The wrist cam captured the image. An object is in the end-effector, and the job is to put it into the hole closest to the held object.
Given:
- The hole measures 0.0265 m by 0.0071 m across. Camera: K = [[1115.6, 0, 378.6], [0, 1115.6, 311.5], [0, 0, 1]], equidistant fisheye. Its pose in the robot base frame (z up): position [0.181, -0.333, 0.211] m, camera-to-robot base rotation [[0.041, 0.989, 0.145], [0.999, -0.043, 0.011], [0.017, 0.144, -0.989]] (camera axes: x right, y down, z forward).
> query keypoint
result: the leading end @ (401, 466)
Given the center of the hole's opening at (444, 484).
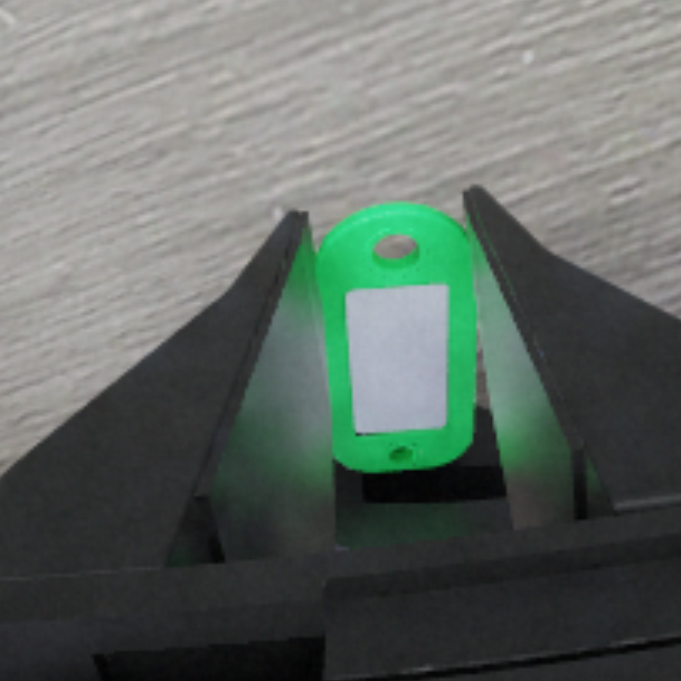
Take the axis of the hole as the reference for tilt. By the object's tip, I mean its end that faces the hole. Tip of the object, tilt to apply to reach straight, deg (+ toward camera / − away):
-2°
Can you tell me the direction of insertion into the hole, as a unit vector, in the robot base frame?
[0.82, 0.00, -0.57]
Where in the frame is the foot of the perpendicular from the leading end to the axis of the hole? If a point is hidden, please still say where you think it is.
(445, 464)
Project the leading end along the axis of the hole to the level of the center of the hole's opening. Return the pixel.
(402, 486)
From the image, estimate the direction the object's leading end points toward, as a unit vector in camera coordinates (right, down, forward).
[0.03, 0.75, 0.66]
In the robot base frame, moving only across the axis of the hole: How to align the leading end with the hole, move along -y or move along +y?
+y
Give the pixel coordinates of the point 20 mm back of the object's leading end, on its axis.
(399, 374)
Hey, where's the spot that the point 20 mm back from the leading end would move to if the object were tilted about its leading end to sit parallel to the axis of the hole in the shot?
(400, 378)
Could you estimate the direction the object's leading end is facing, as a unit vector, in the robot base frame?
[0.84, 0.01, -0.54]
